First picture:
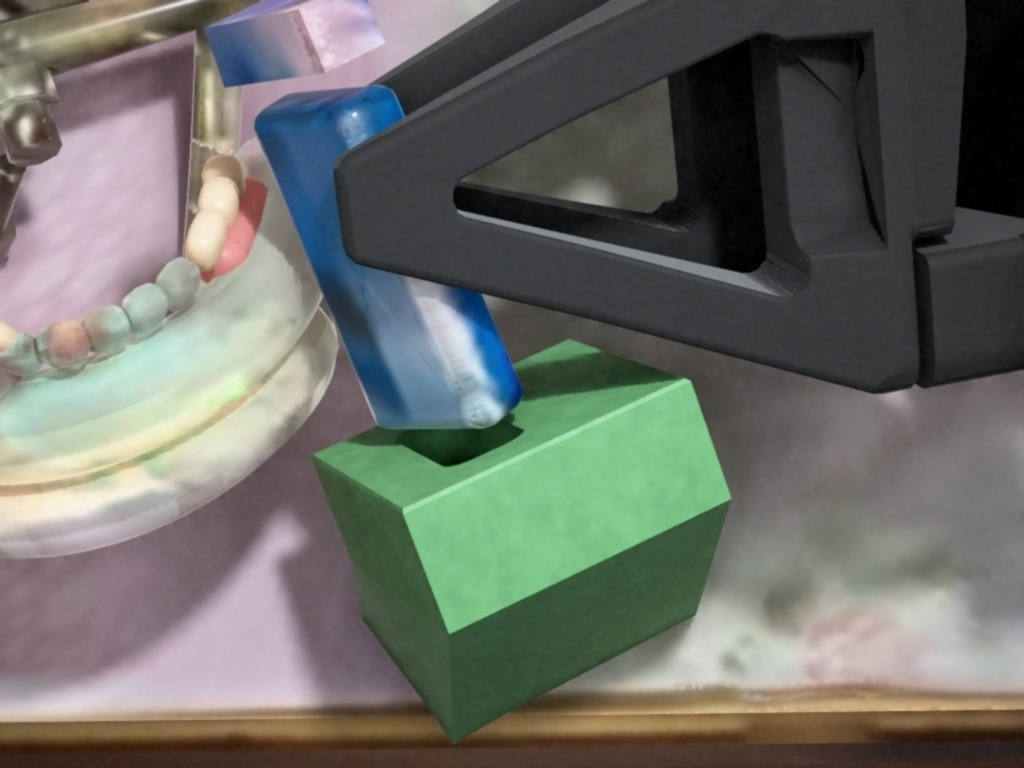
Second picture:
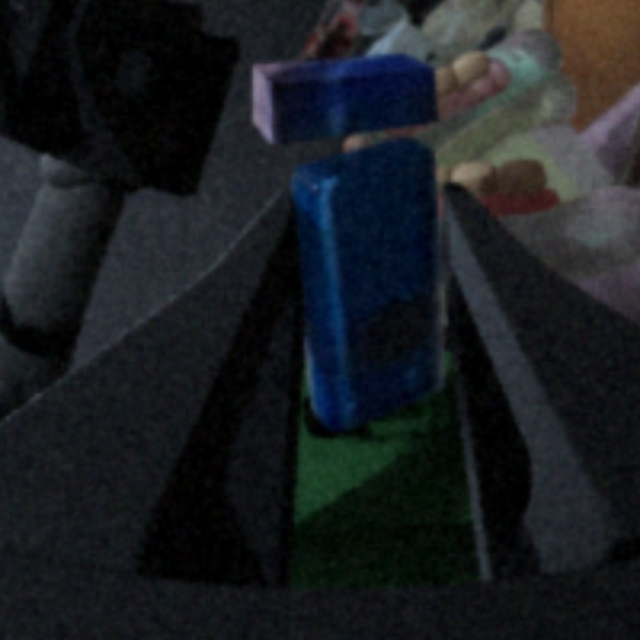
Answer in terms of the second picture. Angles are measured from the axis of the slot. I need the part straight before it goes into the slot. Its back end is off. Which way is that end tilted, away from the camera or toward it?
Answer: Away from the camera.

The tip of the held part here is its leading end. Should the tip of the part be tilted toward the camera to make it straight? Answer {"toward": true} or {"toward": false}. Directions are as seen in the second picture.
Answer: {"toward": false}

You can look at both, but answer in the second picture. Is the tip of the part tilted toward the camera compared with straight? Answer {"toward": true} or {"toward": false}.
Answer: {"toward": true}

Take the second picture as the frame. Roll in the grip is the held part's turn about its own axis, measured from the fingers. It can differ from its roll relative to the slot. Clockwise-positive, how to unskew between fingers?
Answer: +30.9°

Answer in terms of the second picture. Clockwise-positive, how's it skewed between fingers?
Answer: -30.9°

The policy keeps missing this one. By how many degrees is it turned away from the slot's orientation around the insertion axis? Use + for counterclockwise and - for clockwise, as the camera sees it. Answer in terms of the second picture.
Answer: 23.5°

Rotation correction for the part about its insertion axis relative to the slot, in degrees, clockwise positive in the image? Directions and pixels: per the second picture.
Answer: +23.5
